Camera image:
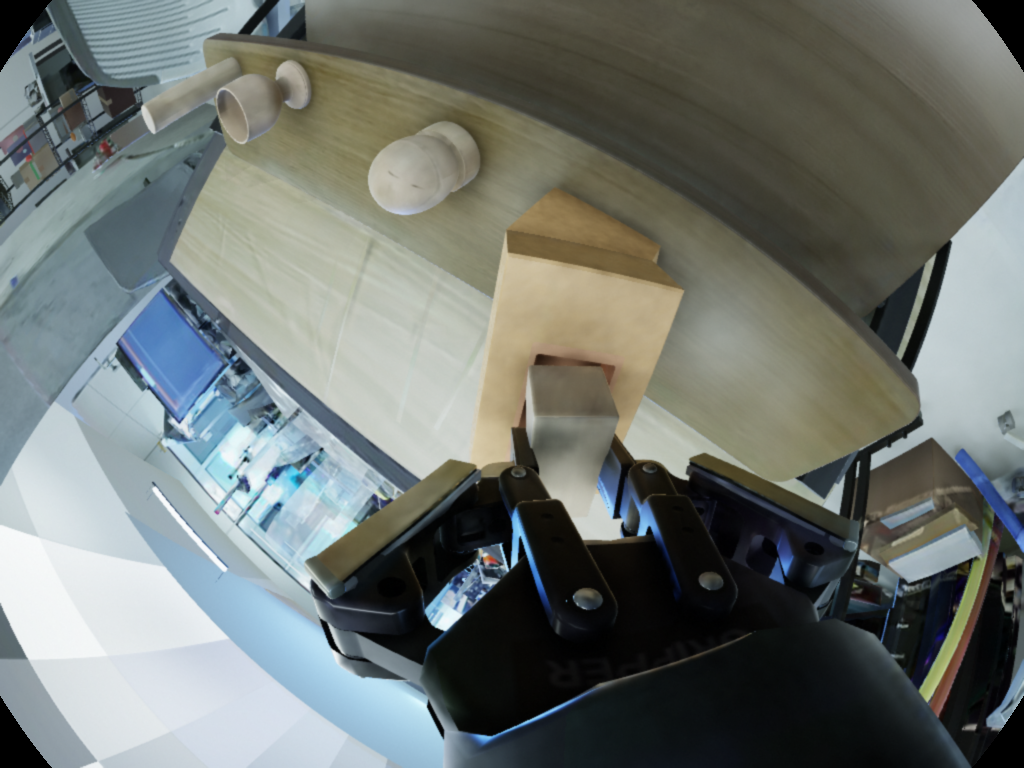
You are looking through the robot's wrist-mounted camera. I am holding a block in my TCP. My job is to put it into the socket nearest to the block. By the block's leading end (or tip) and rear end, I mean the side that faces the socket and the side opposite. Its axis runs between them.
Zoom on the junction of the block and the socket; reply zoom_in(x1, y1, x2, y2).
zoom_in(430, 300, 690, 560)
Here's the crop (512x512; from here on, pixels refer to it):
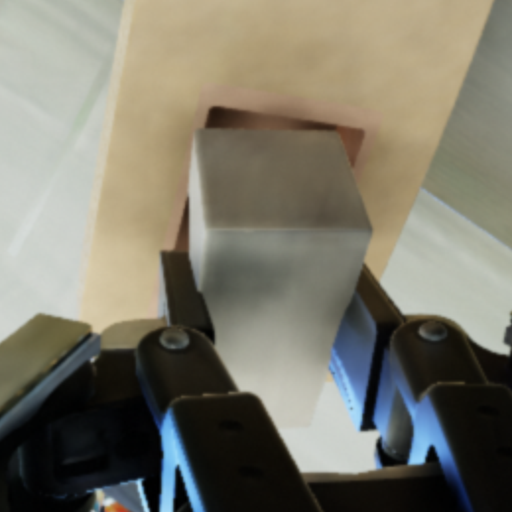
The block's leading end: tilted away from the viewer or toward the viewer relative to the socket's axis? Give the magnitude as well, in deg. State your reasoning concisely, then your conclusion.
If it were straight, the block would be seen about 40° from end-on
It's seen about 45° from end-on
Its rear end leans 45 - 40 = 5° away from the viewer, so its leading end points toward the viewer
Answer: 5° toward
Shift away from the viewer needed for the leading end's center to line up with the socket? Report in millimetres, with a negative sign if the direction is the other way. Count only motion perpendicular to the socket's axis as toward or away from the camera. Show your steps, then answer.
Leading end at [248, 242], socket at [251, 241]
Gap along the axis ≈ 6.2 mm
Pushed straight in, it lands at [245, 224]
Its miss has a component of 17.6 px toward the viewer
Scale that way ≈ 3.44 px/mm
Offset = 17.6 / 3.44 = 5.1 mm
Answer: 5.1
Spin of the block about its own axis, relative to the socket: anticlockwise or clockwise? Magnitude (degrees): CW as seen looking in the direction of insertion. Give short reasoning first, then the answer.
Across its leading end, its midline runs from [181, 241] to [313, 241]
Matched to the socket, that would run from [183, 235] to [311, 248]
So it's rolled about 8° anticlockwise
Answer: 8° anticlockwise
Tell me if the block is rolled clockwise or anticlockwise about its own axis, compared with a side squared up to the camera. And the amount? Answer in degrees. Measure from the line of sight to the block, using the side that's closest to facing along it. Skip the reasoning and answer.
15° clockwise
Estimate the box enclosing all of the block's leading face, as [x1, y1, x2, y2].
[172, 126, 339, 332]
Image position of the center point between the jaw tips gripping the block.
[254, 292]
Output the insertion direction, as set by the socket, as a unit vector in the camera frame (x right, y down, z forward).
[-0.03, -0.55, 0.83]
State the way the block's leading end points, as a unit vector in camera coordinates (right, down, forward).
[-0.05, -0.62, 0.78]
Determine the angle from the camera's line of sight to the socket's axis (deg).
40
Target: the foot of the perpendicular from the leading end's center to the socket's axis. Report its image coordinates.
[255, 258]
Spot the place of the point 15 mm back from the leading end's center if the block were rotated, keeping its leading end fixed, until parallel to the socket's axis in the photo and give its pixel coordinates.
[256, 288]
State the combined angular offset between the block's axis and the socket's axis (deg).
5
